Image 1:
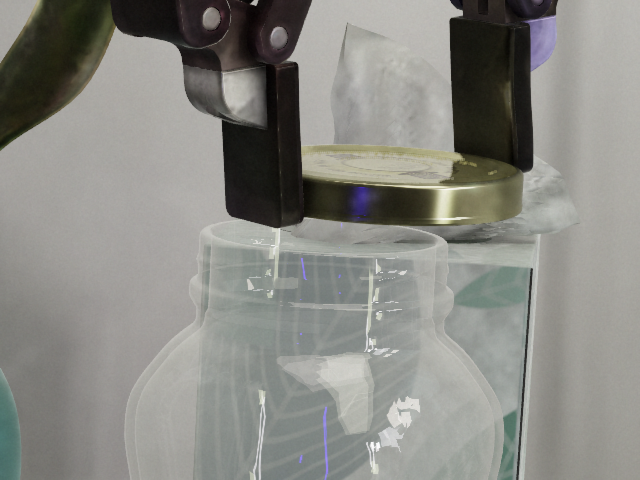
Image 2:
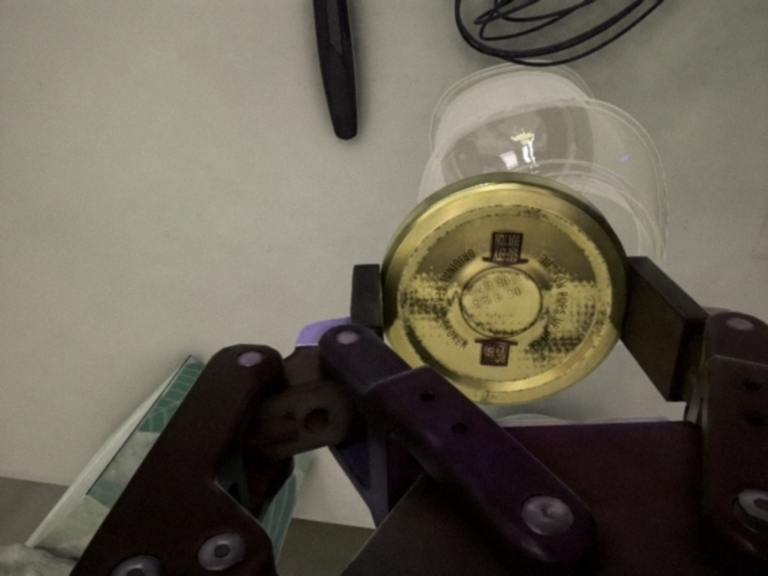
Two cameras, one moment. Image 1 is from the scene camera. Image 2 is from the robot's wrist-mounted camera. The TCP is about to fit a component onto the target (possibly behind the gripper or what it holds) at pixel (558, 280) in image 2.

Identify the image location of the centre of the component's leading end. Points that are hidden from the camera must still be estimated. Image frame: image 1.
(382, 202)
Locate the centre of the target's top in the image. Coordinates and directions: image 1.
(324, 235)
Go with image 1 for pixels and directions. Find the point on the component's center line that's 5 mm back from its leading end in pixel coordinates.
(383, 181)
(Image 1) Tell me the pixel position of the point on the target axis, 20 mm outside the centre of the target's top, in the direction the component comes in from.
(328, 150)
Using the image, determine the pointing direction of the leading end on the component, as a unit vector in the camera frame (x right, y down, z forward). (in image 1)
[-0.05, 0.98, 0.17]
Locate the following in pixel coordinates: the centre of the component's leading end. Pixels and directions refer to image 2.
(499, 289)
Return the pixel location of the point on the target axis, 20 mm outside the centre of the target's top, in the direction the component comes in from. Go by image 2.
(570, 314)
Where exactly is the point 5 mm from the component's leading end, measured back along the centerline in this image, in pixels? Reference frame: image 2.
(500, 297)
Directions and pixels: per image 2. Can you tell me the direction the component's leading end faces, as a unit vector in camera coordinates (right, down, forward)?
[0.10, -0.43, 0.90]
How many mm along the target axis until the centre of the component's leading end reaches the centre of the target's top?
6.9 mm
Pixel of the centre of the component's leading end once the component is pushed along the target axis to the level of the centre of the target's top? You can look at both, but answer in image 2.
(497, 278)
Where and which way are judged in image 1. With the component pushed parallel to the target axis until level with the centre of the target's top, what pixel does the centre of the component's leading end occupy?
(381, 231)
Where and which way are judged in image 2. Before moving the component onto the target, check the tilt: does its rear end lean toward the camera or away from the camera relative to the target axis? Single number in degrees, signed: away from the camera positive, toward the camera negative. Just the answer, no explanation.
-1
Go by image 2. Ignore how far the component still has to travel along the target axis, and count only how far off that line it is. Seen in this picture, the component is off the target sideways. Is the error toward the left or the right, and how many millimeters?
Toward the left, 16.4 mm
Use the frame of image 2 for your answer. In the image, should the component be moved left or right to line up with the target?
Right
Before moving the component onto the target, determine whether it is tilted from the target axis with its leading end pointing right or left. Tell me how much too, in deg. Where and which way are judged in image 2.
1 degree left
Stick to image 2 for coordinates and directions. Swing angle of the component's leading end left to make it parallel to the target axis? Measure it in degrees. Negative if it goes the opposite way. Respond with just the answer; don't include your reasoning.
-1
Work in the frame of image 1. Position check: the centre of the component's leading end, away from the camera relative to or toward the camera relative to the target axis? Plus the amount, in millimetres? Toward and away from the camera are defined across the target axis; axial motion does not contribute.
10.8 mm away
